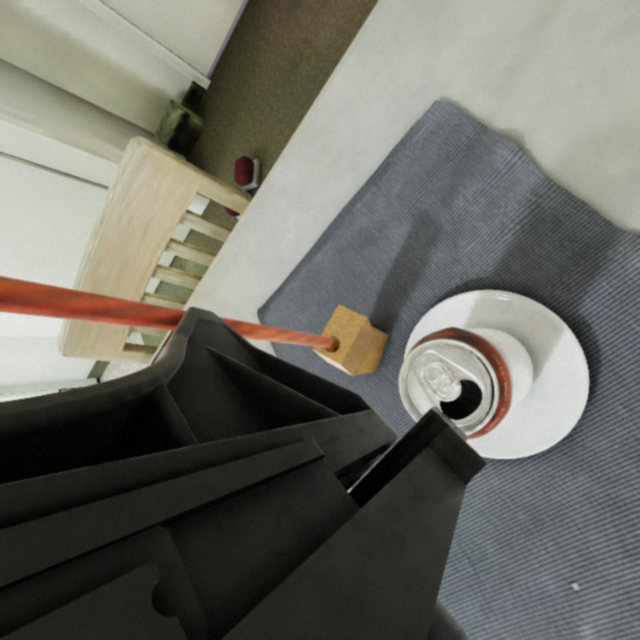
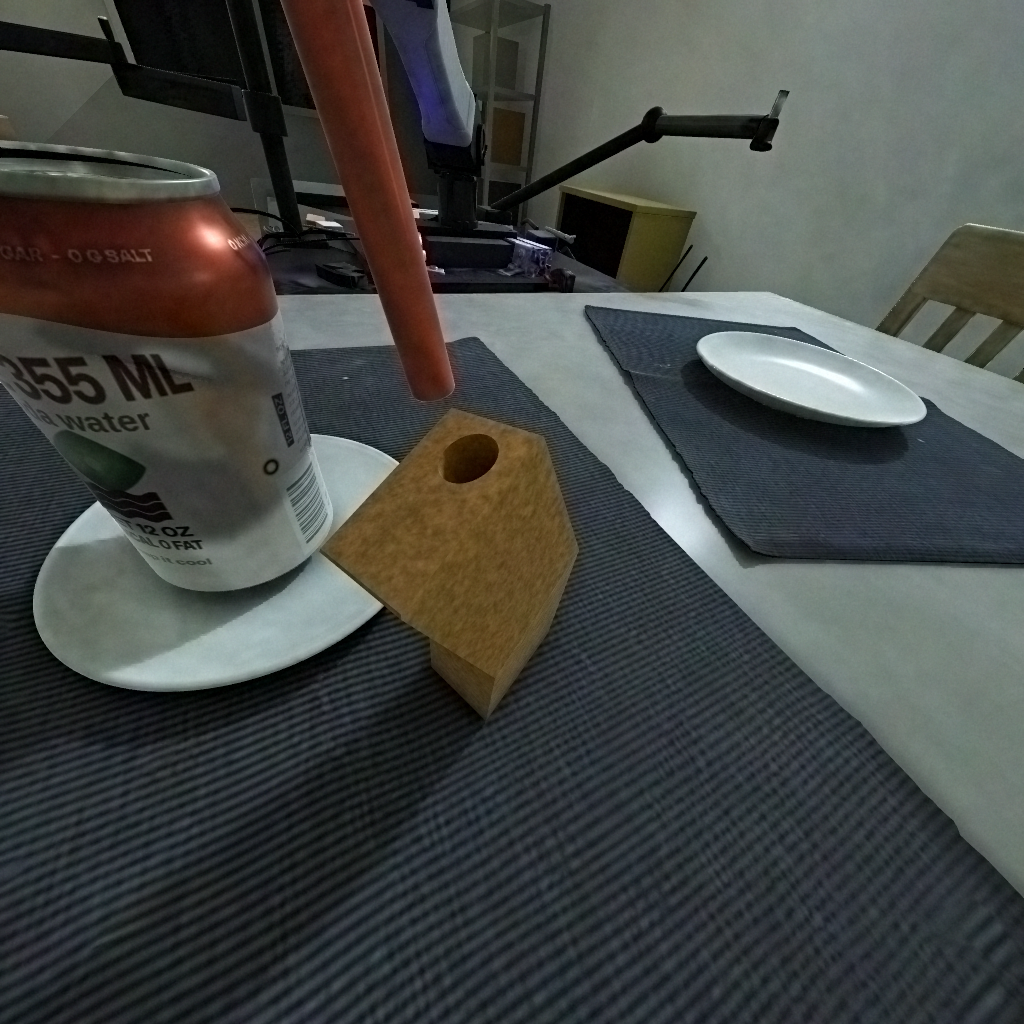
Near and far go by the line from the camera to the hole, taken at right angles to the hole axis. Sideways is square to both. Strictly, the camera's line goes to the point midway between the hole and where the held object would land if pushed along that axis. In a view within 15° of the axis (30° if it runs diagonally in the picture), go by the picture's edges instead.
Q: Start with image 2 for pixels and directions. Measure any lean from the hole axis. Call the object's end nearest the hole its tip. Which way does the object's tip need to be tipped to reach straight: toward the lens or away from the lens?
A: Away from the lens, by 5.7°.
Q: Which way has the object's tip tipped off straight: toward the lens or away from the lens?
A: Toward the lens, by 5.7°.
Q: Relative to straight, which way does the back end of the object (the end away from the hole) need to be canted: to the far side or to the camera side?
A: Camera side
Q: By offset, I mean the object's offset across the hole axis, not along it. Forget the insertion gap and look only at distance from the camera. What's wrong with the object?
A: Too far from the camera.
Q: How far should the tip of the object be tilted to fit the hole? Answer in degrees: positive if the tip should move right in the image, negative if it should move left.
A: +12.8°
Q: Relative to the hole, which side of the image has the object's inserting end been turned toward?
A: Left
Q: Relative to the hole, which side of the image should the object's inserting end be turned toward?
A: Right
